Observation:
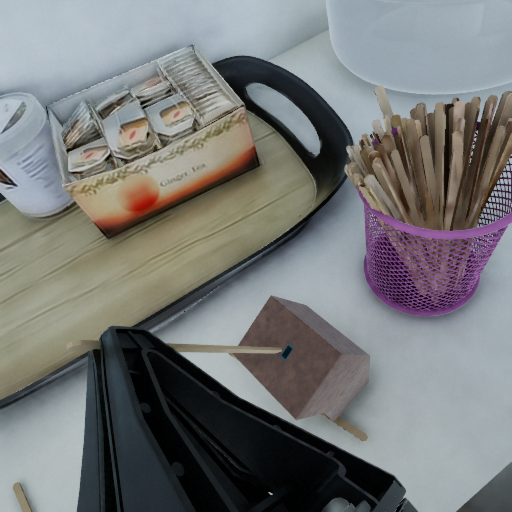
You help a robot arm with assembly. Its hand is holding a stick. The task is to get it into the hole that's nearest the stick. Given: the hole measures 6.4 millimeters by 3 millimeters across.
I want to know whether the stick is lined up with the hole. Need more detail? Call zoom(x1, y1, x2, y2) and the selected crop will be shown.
zoom(230, 290, 330, 390)
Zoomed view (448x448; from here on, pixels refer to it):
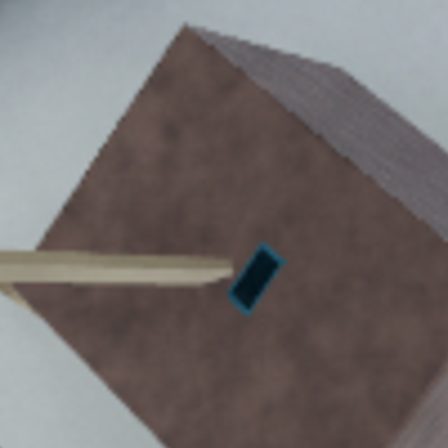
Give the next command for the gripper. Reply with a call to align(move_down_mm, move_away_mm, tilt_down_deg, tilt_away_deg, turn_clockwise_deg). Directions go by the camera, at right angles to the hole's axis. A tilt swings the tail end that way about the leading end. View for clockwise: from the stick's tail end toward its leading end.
align(0.5, 0.4, -1, 0, -34)
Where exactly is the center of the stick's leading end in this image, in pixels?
(220, 271)
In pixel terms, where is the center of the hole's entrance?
(255, 278)
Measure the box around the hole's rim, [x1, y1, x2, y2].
[230, 247, 280, 310]
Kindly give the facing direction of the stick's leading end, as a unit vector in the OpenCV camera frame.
[0.53, 0.21, 0.82]
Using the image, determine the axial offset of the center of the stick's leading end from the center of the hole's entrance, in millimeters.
8.7 mm
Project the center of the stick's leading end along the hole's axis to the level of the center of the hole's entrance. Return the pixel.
(258, 273)
